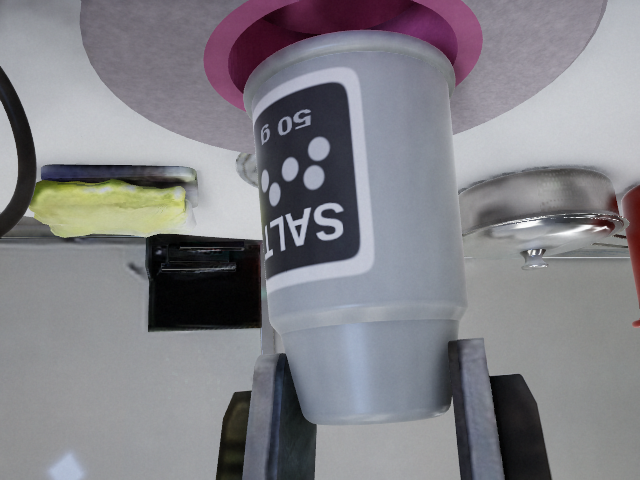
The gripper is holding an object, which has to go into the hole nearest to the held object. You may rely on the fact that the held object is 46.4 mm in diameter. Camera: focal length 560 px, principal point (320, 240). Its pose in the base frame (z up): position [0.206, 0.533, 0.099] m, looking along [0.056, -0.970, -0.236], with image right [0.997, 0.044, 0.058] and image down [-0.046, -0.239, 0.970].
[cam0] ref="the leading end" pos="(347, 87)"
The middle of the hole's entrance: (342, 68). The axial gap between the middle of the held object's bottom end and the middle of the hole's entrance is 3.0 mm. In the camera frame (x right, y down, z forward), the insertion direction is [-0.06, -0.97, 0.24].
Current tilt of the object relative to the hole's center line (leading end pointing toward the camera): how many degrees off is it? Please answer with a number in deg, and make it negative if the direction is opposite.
0

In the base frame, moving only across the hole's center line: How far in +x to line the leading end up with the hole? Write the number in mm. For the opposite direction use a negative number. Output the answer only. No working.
-1.3

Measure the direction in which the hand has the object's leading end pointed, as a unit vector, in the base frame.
[-0.01, 0.00, -1.00]

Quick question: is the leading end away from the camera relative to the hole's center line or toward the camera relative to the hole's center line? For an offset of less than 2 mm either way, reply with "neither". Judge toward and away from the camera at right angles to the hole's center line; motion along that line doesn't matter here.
away

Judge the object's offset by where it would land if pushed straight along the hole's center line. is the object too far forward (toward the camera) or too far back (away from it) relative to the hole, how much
too far back, 3.4 mm

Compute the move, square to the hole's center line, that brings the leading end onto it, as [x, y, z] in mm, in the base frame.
[-1.3, 3.2, 0.0]

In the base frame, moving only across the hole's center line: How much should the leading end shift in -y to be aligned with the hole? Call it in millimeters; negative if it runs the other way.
-3.2

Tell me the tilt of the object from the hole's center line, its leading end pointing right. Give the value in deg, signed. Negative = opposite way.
-1
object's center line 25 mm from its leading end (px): (357, 194)
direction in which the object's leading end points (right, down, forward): [-0.07, -0.97, 0.24]
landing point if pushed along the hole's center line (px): (346, 75)
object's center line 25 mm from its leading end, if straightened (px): (356, 194)
